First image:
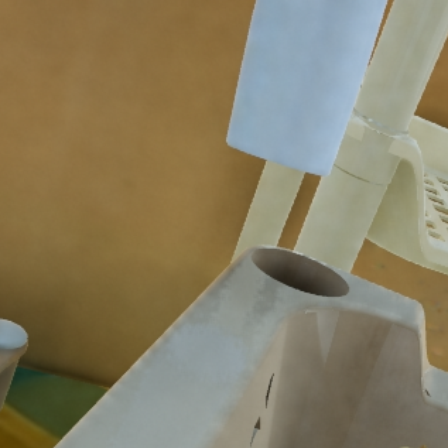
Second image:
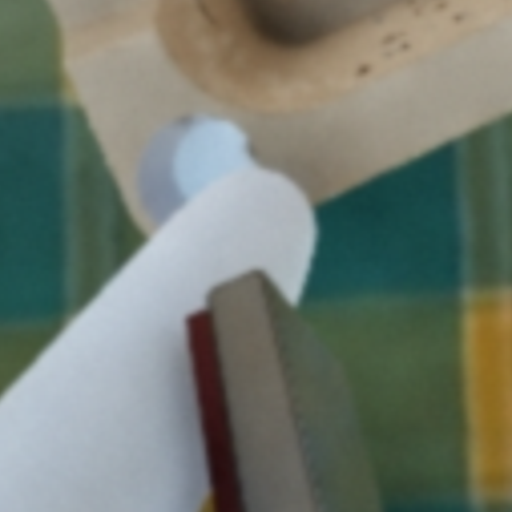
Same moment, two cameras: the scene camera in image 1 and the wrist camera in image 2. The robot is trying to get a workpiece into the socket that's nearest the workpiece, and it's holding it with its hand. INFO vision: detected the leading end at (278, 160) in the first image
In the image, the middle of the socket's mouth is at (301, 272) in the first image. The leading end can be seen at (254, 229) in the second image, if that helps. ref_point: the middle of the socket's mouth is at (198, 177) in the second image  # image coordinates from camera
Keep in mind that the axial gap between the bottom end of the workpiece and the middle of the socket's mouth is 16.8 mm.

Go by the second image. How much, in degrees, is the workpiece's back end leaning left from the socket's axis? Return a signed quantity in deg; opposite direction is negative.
6
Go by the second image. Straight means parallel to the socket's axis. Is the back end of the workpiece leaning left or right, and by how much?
Left, 6°
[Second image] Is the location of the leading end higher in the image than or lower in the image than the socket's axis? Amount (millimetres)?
lower, 5 mm
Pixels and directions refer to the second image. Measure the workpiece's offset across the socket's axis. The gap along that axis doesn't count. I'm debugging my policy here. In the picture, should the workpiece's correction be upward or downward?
Upward
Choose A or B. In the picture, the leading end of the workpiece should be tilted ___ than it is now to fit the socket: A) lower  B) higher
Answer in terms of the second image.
A
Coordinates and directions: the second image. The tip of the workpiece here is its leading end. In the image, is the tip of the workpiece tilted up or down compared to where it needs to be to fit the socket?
up
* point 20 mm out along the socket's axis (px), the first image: (346, 159)
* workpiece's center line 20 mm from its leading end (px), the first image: (316, 24)
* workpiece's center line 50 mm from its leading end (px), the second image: (166, 359)
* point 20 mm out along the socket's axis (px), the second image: (182, 185)
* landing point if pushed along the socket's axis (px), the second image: (262, 219)
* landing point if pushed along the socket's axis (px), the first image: (241, 260)
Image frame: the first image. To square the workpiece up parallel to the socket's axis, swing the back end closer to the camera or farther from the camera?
closer
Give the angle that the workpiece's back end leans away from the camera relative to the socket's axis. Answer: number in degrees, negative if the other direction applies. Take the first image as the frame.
10
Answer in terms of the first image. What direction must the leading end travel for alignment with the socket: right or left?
right
